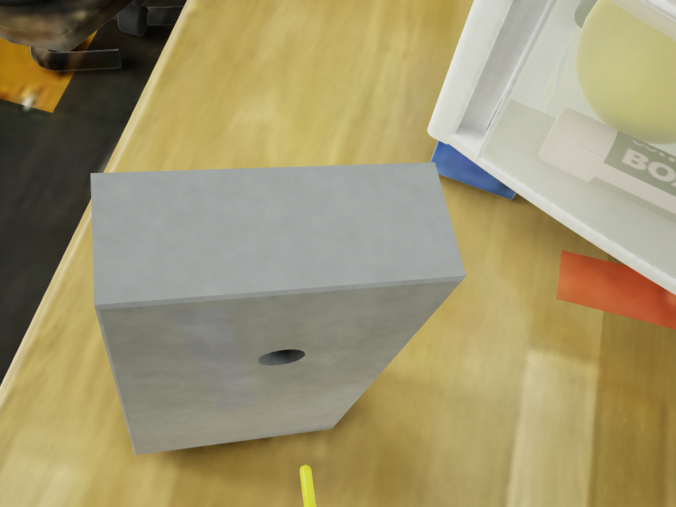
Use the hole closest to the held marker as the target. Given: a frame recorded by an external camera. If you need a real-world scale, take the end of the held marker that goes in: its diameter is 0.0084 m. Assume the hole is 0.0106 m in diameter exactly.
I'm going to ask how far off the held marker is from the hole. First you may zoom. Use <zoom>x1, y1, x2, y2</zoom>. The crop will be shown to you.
<zoom>150, 247, 410, 507</zoom>
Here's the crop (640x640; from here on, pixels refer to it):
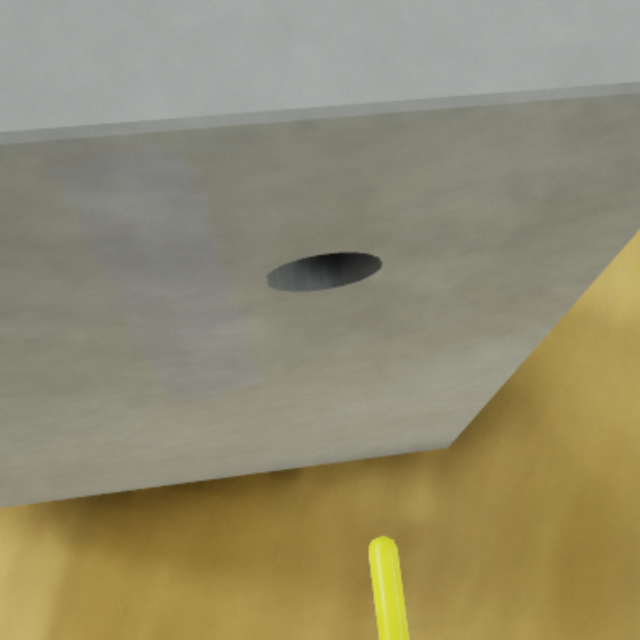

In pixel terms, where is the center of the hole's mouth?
[323, 272]

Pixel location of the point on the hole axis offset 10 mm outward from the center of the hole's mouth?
[339, 382]

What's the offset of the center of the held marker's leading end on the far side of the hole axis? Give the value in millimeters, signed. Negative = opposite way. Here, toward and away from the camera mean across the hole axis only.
4.2

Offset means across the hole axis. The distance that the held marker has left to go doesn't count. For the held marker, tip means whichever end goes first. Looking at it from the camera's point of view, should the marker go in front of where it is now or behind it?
front

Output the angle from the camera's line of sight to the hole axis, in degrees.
73

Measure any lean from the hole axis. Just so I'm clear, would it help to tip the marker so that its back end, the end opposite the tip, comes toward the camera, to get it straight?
Yes

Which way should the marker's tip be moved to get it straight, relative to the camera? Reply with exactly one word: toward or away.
away

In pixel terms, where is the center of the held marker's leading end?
[381, 536]

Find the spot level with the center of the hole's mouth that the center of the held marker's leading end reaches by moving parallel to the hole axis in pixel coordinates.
[343, 282]

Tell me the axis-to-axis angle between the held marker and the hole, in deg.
7
